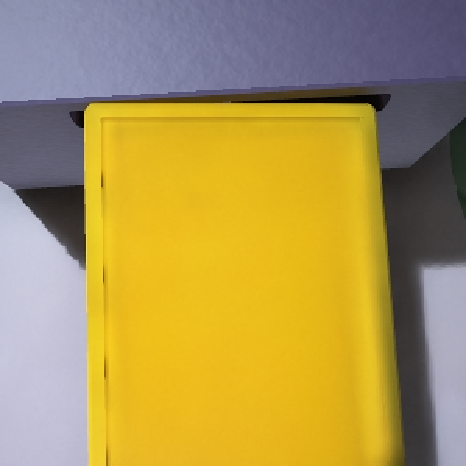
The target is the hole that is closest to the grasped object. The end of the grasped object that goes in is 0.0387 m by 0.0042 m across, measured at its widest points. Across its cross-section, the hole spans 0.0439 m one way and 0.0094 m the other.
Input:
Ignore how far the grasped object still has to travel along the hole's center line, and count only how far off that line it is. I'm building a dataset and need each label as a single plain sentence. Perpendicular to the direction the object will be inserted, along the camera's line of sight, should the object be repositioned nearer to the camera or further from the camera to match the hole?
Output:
It should be repositioned further from the camera.
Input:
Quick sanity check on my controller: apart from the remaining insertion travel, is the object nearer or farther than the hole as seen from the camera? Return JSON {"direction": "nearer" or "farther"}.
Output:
{"direction": "nearer"}
